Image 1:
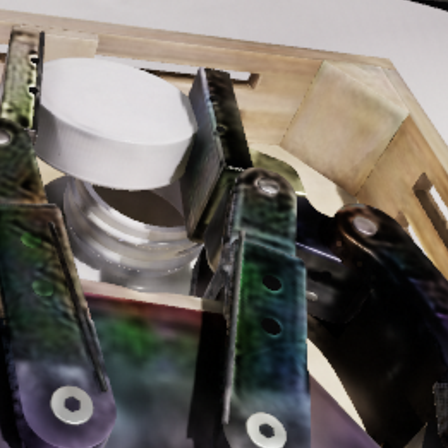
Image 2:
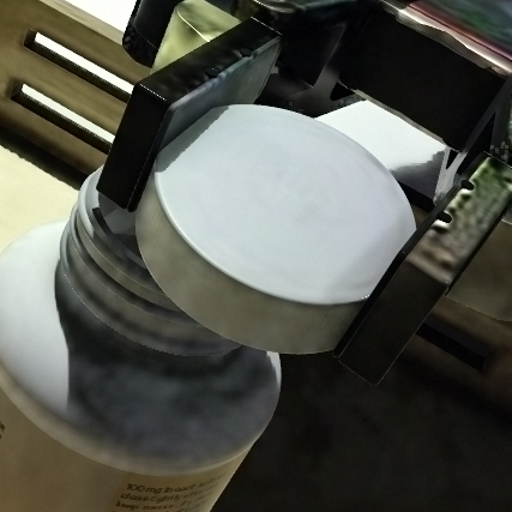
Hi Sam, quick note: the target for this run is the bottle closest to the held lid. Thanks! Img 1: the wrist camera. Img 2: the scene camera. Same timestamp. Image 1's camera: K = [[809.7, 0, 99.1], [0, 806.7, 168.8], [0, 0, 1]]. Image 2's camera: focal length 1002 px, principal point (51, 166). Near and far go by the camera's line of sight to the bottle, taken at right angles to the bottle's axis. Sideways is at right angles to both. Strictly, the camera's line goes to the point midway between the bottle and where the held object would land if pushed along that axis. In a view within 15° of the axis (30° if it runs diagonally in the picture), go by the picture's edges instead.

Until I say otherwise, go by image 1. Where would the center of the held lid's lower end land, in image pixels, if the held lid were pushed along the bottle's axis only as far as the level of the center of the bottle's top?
(97, 159)
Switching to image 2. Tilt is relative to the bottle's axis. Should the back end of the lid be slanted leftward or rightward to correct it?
It should be slanted rightward.
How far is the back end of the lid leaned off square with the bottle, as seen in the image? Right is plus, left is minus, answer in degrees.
-3°
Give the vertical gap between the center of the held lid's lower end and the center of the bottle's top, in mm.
5.9 mm
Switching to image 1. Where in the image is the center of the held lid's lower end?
(103, 141)
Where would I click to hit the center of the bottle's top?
(150, 176)
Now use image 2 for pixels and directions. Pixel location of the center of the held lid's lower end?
(261, 245)
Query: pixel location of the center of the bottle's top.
(187, 220)
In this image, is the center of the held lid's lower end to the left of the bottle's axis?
No
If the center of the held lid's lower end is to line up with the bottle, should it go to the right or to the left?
Left
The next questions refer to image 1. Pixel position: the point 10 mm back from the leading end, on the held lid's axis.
(114, 103)
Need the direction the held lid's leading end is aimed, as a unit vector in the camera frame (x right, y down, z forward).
[-0.24, 0.83, 0.50]
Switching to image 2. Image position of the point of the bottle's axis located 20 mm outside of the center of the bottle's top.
(235, 123)
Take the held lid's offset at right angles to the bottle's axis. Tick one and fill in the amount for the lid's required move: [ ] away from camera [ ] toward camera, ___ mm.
Away from camera, 5.2 mm
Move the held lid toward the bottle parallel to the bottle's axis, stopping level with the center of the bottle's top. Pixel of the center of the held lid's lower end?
(245, 272)
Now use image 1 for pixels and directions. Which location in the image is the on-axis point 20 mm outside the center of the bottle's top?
(176, 111)
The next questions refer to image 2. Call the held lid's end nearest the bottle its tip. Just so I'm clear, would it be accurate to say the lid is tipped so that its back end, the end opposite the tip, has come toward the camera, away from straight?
Yes
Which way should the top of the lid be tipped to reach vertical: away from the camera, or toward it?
away
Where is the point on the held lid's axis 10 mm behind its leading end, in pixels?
(282, 202)
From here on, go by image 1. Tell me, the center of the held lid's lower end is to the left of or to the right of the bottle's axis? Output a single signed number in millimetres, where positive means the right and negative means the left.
-13.1
